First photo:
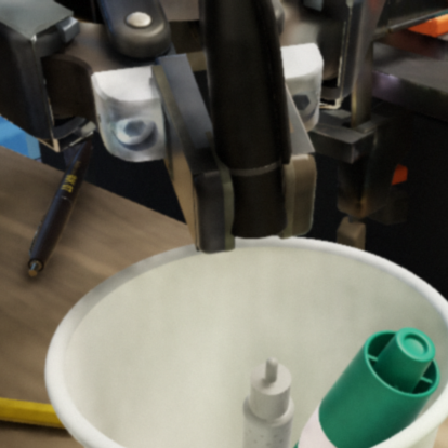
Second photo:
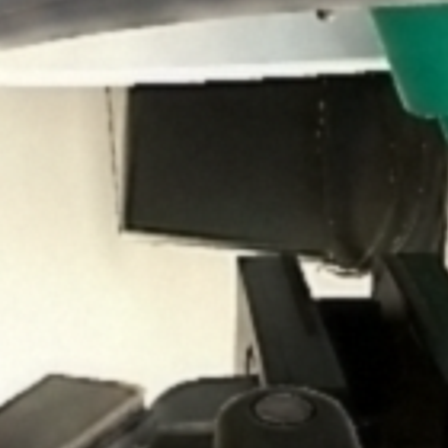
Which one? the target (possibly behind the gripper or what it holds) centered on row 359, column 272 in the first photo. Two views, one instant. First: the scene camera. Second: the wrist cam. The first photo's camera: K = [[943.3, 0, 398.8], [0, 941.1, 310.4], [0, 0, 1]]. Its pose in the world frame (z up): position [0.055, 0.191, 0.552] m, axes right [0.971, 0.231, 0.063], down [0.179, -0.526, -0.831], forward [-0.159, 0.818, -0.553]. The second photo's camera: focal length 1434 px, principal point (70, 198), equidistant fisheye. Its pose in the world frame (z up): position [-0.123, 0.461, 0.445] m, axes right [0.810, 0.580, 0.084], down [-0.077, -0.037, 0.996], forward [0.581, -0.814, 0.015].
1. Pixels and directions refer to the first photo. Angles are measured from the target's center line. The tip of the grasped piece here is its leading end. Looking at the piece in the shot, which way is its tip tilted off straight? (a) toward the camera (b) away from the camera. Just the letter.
a
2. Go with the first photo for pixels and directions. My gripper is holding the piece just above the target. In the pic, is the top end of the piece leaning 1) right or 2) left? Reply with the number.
2
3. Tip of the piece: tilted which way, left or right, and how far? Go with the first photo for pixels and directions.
5° to the right
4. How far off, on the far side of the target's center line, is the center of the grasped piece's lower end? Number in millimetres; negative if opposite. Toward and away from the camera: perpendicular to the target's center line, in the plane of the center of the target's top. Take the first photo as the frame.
0.6
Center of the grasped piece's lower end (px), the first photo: (256, 224)
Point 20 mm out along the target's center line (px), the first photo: (271, 279)
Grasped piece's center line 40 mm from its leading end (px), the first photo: (233, 18)
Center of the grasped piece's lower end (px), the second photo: (333, 299)
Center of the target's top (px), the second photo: (328, 20)
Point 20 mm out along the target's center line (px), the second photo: (343, 190)
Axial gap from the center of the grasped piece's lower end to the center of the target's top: 32.5 mm
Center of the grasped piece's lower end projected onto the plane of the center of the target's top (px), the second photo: (310, 21)
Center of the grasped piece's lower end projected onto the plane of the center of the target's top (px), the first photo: (260, 357)
